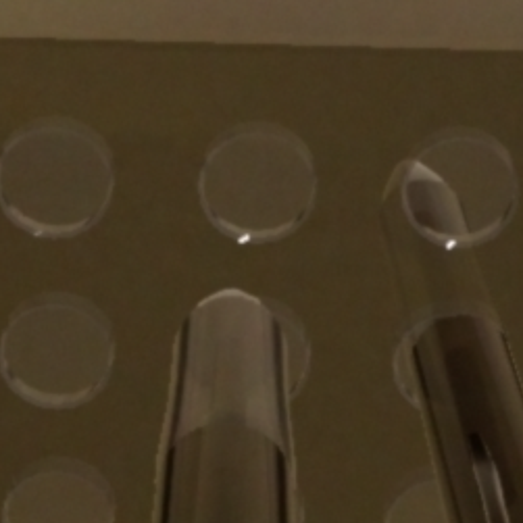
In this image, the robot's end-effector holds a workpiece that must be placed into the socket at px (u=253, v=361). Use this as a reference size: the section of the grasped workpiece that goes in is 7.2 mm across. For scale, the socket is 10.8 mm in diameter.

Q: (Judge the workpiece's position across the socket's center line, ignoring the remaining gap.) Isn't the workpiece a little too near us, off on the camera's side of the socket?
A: Yes

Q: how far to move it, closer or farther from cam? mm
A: farther, 9.1 mm

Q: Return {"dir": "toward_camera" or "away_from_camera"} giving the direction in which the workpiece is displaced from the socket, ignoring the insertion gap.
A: {"dir": "toward_camera"}

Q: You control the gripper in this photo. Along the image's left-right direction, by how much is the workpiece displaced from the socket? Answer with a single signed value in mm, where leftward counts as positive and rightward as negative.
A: +2.4 mm

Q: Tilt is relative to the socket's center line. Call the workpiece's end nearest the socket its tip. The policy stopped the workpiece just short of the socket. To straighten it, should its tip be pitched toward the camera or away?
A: Its tip should be pitched toward the camera.

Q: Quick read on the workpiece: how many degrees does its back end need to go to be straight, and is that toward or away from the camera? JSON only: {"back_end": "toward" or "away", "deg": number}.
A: {"back_end": "away", "deg": 9}

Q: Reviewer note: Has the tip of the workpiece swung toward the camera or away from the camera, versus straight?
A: The tip has swung 9° away from the camera.
